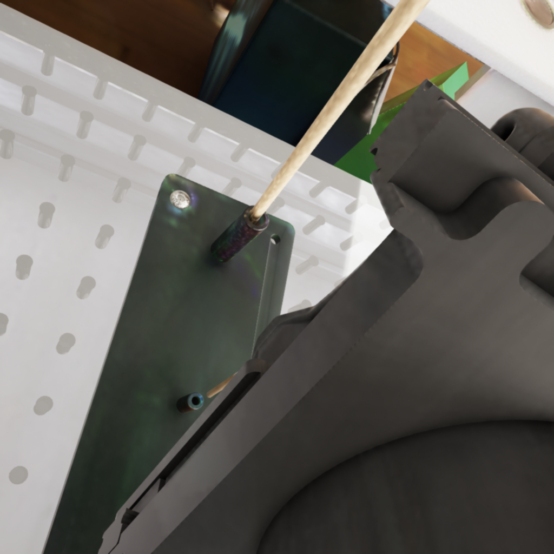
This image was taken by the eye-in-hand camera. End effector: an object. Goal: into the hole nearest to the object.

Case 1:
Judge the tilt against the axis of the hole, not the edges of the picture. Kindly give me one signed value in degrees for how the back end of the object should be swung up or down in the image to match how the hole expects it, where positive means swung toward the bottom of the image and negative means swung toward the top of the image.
+7°

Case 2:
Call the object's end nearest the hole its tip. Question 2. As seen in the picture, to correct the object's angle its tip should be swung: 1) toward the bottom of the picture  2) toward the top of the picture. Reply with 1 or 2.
2

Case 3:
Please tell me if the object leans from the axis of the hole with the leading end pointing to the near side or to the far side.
Near side

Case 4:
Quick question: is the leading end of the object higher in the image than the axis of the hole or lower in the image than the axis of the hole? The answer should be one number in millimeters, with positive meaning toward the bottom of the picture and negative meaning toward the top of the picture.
-0.4

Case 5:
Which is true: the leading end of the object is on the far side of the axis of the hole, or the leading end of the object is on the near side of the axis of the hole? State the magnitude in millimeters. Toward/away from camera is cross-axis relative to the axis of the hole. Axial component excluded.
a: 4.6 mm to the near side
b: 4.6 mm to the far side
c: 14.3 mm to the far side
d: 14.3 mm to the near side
b

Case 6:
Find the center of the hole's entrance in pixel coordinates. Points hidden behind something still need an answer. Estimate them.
[196, 400]

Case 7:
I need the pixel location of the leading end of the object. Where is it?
[208, 394]

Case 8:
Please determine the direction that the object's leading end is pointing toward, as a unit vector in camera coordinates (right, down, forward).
[-0.53, 0.45, 0.71]

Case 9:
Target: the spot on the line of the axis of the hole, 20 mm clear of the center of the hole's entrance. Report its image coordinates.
[214, 394]

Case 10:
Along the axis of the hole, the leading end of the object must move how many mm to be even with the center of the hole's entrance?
2.5 mm

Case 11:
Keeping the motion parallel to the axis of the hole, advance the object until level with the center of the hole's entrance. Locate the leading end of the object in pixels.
[206, 395]

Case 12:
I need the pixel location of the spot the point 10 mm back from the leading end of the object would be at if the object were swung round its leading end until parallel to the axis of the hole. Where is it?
[218, 391]
